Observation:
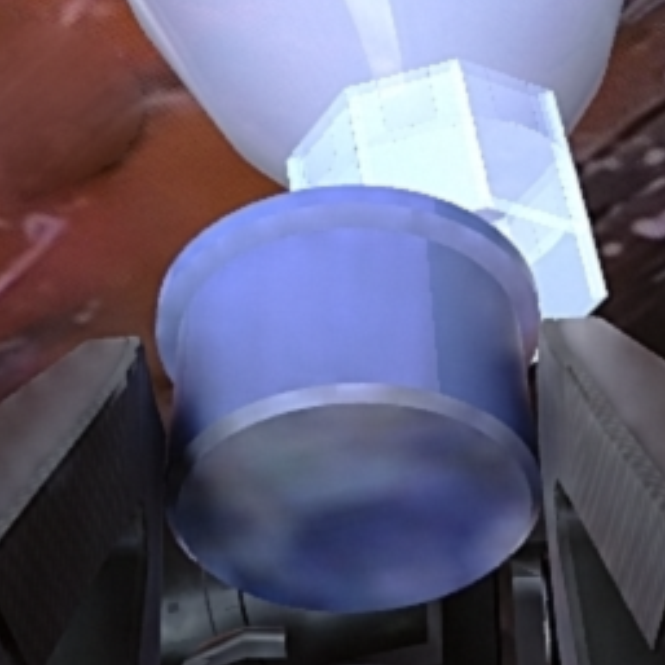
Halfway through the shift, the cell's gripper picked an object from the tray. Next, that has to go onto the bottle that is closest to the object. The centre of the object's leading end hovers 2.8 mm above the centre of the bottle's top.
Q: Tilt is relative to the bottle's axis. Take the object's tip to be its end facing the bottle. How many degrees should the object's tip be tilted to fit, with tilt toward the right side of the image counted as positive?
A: -5°

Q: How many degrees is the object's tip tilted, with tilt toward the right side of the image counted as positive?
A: 5°

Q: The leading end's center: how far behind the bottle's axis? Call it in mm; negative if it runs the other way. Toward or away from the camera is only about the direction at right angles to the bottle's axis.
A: -3.8

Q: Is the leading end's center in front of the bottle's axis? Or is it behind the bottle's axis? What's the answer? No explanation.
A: In front

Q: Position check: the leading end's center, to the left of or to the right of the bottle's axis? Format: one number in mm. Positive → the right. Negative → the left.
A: -9.8

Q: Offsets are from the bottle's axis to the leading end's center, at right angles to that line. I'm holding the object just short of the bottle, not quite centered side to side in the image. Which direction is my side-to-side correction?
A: Rightward.

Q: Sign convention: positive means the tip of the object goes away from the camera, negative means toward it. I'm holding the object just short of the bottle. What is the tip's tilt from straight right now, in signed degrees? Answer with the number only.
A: 5

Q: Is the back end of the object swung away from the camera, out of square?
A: No

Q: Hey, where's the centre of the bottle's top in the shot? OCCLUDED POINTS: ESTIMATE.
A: [458, 297]

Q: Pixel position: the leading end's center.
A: [348, 317]

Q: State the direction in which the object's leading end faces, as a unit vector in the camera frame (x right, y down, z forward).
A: [-0.03, -0.65, 0.76]

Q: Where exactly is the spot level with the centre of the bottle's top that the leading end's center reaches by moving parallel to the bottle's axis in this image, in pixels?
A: [344, 291]

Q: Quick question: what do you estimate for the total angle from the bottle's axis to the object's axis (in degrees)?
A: 7
